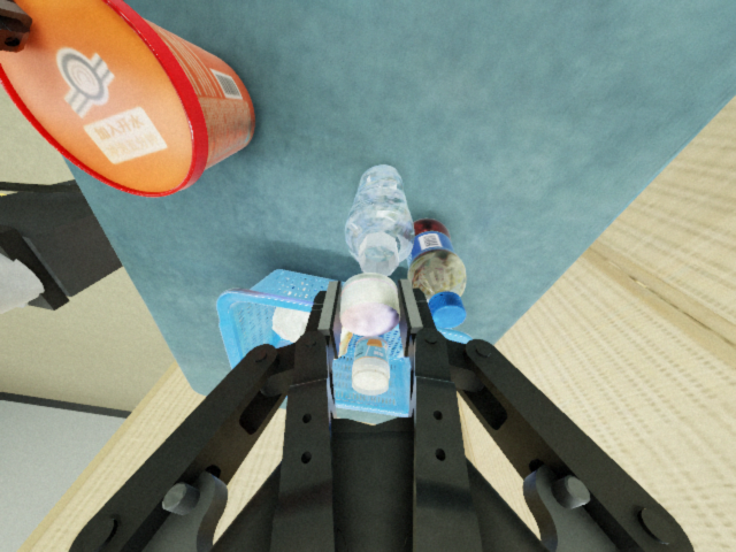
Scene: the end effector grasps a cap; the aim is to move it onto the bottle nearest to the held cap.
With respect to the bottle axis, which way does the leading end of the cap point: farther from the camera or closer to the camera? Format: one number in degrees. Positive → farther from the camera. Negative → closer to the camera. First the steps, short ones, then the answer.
If it were straight, the cap would be seen about 41° from end-on
It's seen about 49° from end-on
Its back end leans 49 - 41 = 8° farther from the camera, so its leading end points closer to the camera
So: -8
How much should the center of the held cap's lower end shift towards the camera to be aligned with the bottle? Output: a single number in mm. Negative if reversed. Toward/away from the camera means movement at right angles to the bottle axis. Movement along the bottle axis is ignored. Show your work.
Leading end at [369, 292], bottle at [378, 261]
Gap along the axis ≈ 23.1 mm
Pushed straight on, it lands at [371, 269]
Its miss has a component of 8.1 px farther from the camera
Scale that way ≈ 1.26 px/mm
Offset = 8.1 / 1.26 = 6.4 mm
So: +6.4
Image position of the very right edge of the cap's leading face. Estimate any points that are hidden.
[397, 292]
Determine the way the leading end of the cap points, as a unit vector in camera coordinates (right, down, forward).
[-0.02, -0.70, 0.71]
